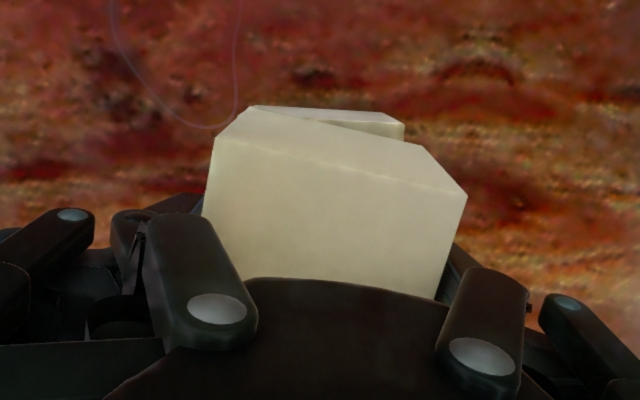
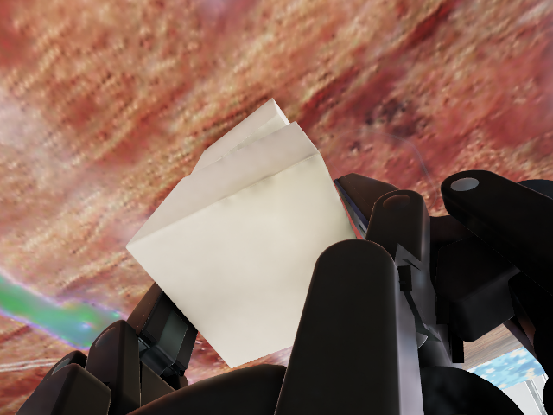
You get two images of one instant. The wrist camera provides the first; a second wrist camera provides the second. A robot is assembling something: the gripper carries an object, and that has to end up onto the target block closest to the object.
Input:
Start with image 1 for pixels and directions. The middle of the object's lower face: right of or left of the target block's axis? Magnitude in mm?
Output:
Right, 0.1 mm
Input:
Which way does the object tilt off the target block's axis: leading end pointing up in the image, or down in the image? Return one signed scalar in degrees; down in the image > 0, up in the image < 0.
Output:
-4.1
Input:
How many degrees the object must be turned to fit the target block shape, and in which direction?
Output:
9.7° counterclockwise
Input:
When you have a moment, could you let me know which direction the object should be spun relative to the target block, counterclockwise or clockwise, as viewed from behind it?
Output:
Counterclockwise
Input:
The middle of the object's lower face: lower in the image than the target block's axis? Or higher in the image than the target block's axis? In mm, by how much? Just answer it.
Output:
Lower, 0.2 mm
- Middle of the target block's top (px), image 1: (316, 201)
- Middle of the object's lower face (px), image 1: (317, 207)
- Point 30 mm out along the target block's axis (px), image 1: (317, 223)
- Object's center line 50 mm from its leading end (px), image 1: (316, 266)
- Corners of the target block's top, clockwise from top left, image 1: (236, 112), (406, 123), (390, 283), (232, 275)
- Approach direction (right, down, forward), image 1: [-0.01, -0.23, 0.97]
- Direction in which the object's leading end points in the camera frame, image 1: [0.00, -0.30, 0.96]
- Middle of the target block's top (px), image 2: (266, 196)
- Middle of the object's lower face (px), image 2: (266, 203)
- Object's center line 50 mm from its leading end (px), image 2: (265, 263)
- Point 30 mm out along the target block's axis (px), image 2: (268, 226)
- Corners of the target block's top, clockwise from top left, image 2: (182, 185), (278, 112), (342, 205), (256, 259)
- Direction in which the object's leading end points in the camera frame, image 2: [-0.03, -0.42, 0.91]
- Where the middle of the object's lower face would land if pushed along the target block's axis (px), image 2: (265, 195)
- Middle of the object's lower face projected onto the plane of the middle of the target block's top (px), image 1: (317, 202)
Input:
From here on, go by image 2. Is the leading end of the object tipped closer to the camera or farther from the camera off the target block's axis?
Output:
Farther
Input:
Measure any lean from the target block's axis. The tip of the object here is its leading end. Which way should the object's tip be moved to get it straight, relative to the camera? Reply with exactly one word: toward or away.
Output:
toward
